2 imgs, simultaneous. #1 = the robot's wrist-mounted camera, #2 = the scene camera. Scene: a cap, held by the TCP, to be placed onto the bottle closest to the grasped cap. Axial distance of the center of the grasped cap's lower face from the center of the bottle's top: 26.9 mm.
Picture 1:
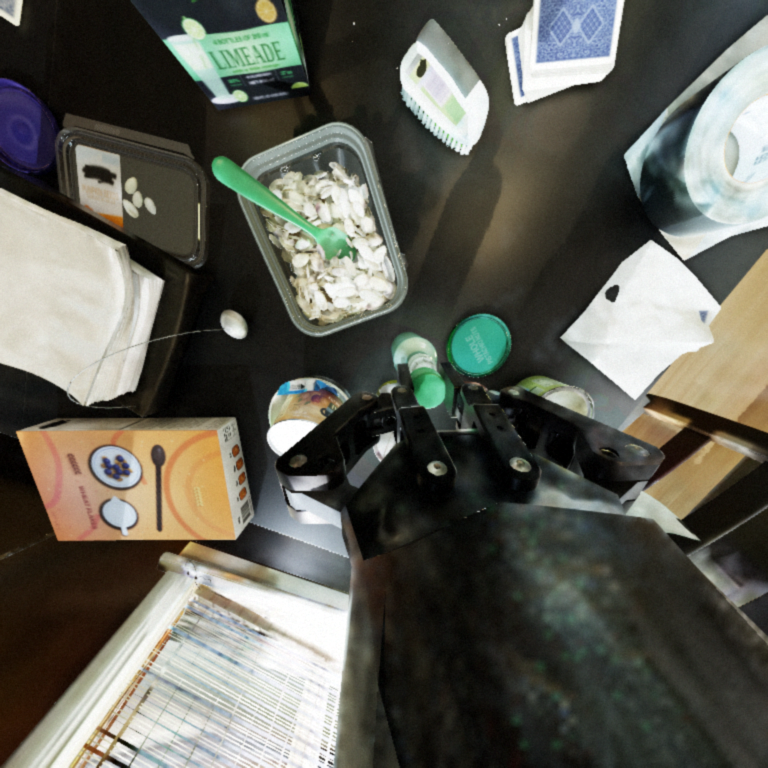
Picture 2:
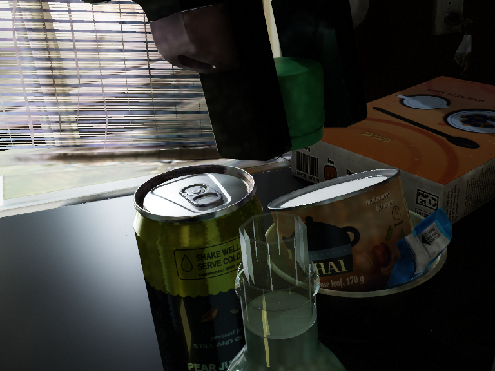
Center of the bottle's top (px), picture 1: [425, 373]
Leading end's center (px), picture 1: [423, 383]
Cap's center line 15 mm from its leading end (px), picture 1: [426, 389]
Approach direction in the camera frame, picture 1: [0.00, -0.27, 0.96]
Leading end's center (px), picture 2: [279, 135]
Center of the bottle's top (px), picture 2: [272, 227]
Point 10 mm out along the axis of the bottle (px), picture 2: [270, 197]
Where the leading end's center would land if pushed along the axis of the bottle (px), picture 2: [285, 219]
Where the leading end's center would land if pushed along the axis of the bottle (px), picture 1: [418, 374]
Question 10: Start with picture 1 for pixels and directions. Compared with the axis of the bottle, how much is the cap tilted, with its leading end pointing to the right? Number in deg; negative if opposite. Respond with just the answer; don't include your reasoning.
0
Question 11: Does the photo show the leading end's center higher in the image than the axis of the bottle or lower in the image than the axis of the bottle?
Lower
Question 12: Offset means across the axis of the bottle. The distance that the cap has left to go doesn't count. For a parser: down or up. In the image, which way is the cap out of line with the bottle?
down
